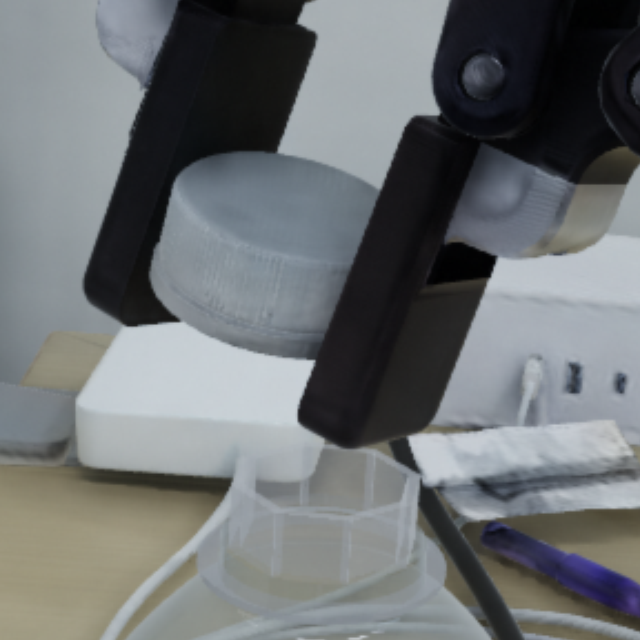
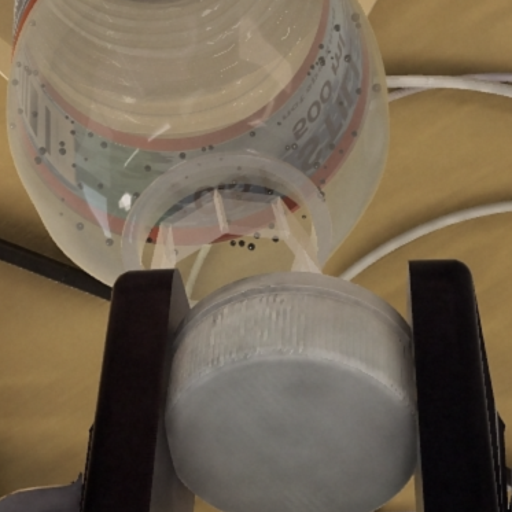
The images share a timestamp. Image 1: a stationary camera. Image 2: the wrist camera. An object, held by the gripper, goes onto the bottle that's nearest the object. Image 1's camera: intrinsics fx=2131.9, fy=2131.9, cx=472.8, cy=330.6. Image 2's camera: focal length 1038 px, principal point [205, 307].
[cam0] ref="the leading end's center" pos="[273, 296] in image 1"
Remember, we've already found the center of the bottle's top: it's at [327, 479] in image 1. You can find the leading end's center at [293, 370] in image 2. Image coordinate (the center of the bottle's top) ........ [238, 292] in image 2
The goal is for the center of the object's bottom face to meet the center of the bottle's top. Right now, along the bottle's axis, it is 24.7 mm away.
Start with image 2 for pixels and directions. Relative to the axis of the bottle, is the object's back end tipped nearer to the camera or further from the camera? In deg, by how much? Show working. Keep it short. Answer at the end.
Leading end at [293, 370]
10 mm back along its center line: [291, 434]
If it were straight, that would be at [311, 434]
The difference has a component of 3.2 px nearer to the camera
At about 6.37 px/mm, that's 3.2 / 6.37 = 0.5 mm
Its back end leans asin(0.5 / 10) = 3° that way, so its leading end points further from the camera
Final answer: 3° nearer
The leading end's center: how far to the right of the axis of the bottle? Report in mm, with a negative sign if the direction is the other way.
4.5
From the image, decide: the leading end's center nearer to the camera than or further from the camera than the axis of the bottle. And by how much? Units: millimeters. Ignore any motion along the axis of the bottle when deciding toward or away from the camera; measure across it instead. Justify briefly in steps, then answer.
Image 2: leading end at [293, 370], bottle at [238, 292]
Image 1: leading end at [273, 296], bottle at [327, 479]
Let g be the gap along the axis, d the offset away from image 2's camera, and s the offset to the right in image 2
s ≈ 4.5 mm
In image 2 it looks 10.0 mm out along the axis: 0.64 g + 0.77 d - 0.02 s = 10.0
In image 1 it looks 20.7 mm out along the axis: 0.91 g + 0.36 d + 0.19 s = 20.7
Solving: g = 24.8 mm, d = -7.5 mm
Final answer: 7.5 mm nearer
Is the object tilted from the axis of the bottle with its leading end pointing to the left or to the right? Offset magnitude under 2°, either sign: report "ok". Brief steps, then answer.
Leading end at [293, 370]
10 mm back along its center line: [291, 434]
If it were straight, that would be at [311, 434]
The difference has a component of 19.3 px to the left
At about 9.46 px/mm, that's 19.3 / 9.46 = 2.0 mm
Its back end leans asin(2.0 / 10) = 12° that way, so its leading end points to the right
Final answer: right
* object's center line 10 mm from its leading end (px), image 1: [290, 219]
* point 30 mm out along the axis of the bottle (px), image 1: [341, 244]
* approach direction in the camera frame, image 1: [-0.08, 0.94, 0.34]
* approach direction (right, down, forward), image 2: [-0.12, -0.63, 0.76]
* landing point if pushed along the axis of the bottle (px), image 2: [260, 242]
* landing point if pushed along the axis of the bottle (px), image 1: [263, 491]
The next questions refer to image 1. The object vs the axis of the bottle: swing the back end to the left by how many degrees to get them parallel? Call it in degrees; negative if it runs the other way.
9
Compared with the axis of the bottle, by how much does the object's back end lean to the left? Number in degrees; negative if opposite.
-9
